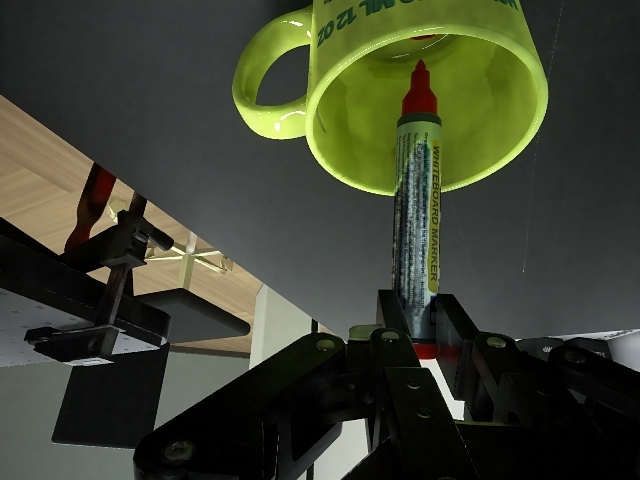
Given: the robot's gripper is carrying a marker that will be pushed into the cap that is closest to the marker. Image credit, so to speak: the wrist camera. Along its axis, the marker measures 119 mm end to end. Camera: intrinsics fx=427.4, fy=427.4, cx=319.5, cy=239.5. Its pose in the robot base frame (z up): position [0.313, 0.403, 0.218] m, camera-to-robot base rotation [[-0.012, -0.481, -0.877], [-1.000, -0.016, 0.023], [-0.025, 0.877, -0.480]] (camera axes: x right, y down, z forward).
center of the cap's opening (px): (421, 31)
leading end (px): (420, 59)
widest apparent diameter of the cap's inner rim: 37 px
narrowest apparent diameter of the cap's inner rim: 16 px
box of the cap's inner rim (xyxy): [402, 22, 439, 38]
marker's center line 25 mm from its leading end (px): (419, 117)
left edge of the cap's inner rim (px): (402, 32)
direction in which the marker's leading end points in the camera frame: [0.06, -0.99, 0.14]
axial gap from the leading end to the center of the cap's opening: 13.6 mm
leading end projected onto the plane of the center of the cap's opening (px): (421, 26)
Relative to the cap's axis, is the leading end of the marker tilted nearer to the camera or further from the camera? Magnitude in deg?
11° further
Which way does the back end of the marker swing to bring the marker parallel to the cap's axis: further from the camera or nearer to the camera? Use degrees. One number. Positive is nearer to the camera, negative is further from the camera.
-11
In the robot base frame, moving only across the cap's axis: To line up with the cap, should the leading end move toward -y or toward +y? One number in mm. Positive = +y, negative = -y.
-0.8
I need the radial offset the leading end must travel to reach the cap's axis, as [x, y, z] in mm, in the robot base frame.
[-4.0, -0.8, -2.4]
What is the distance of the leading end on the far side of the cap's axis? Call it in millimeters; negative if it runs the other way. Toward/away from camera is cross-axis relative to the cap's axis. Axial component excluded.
-4.8
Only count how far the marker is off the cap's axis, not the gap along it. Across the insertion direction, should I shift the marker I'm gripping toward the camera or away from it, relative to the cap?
I should shift it away from the camera.
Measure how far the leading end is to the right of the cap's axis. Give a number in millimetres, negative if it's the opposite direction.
0.1
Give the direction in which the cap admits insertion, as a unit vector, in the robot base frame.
[0.52, 0.00, -0.86]
